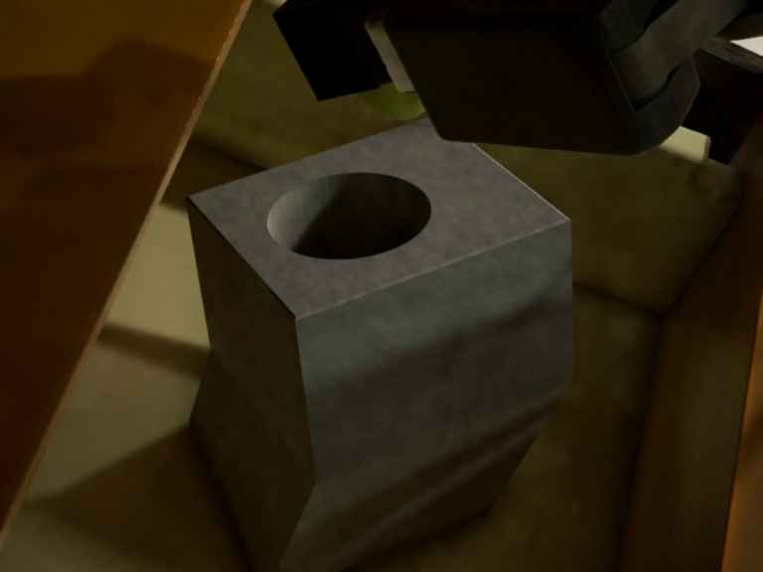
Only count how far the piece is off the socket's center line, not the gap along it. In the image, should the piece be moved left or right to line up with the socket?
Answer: Left
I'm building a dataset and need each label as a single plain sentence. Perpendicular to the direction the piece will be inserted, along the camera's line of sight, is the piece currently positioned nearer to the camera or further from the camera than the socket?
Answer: It is positioned nearer to the camera.
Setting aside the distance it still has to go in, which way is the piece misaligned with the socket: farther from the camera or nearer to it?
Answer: Nearer
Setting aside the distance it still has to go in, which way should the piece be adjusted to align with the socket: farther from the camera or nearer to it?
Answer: Farther
